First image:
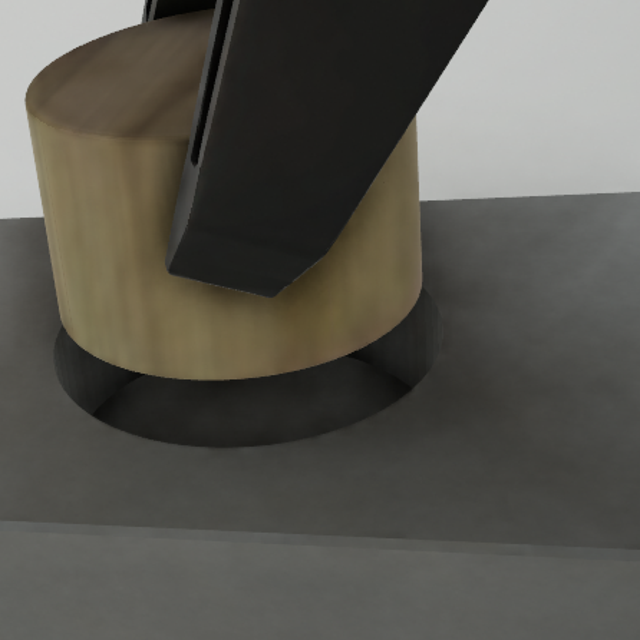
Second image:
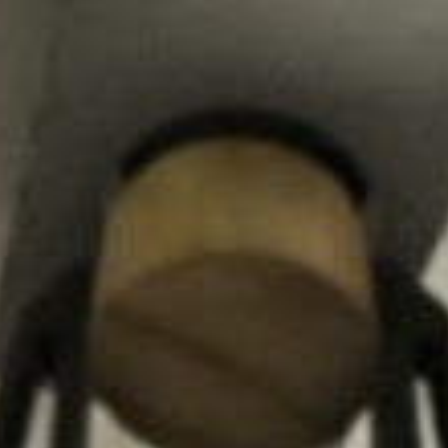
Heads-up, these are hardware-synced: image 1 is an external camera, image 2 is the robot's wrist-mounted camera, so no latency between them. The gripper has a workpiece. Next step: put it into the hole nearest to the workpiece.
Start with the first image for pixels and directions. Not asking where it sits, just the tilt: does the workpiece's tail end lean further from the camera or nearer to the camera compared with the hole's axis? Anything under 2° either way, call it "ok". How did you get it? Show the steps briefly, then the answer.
If it were straight, the workpiece would be seen about 59° from end-on
It's seen about 62° from end-on
Its tail end leans 62 - 59 = 3° further from the camera, so its leading end points nearer to the camera
Answer: further
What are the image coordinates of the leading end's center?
[234, 291]
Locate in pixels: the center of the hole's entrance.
[240, 334]
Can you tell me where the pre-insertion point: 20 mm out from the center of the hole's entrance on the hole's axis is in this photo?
[219, 137]
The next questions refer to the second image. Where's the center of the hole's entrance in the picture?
[238, 224]
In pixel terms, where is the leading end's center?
[233, 246]
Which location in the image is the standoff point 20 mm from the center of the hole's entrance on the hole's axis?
[229, 328]
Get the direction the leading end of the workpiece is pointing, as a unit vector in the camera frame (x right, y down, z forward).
[0.07, -0.50, 0.87]
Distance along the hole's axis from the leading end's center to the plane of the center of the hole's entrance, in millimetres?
4.9 mm
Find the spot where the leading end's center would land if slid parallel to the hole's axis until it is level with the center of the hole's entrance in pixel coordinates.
[235, 222]
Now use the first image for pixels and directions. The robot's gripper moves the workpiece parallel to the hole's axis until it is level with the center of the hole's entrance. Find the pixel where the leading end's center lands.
[239, 336]
